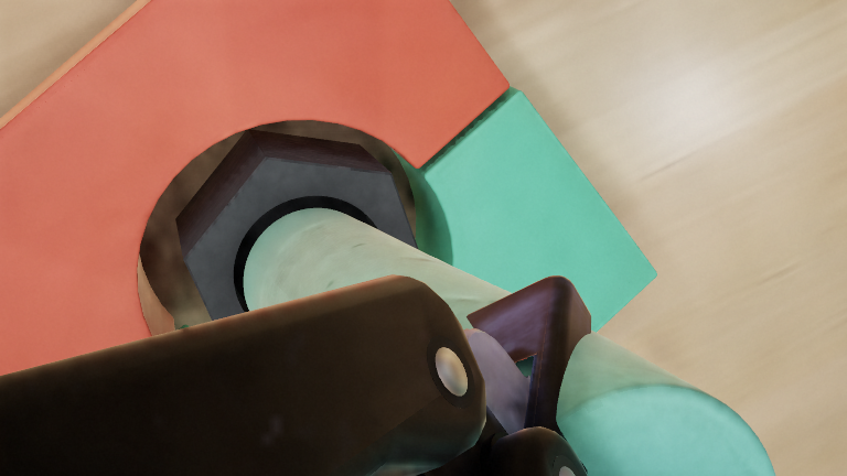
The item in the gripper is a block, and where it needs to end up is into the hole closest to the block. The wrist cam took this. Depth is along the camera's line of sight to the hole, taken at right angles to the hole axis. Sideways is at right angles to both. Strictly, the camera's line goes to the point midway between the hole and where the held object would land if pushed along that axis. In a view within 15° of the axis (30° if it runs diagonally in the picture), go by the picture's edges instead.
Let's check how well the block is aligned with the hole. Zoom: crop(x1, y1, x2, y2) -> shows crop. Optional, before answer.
crop(160, 150, 420, 410)
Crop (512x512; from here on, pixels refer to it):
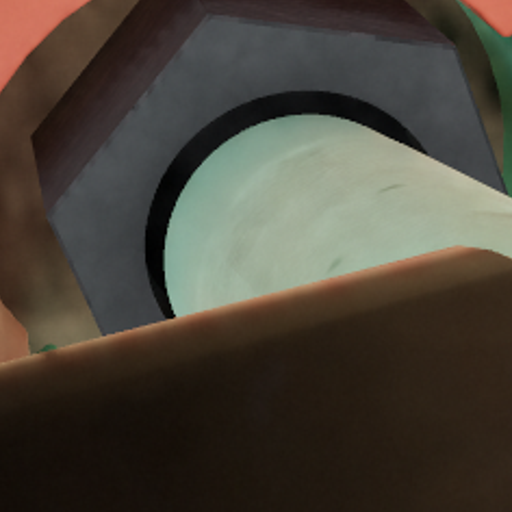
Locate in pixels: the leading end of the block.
x=303, y=253
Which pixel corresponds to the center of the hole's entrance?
x=300, y=239
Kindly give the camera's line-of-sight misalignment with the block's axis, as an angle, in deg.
17°
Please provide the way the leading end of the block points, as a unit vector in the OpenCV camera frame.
[-0.33, -0.15, 0.93]
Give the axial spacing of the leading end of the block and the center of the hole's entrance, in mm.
6 mm
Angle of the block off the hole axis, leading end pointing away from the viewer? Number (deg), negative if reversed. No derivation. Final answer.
7
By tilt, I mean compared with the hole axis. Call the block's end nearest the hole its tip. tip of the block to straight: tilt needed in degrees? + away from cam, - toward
-7°
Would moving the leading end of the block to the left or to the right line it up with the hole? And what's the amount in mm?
Right, 1 mm
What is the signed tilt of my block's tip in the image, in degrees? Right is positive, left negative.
-6°
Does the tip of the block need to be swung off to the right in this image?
Yes.
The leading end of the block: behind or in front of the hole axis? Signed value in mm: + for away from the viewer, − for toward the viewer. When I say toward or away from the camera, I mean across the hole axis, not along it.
0
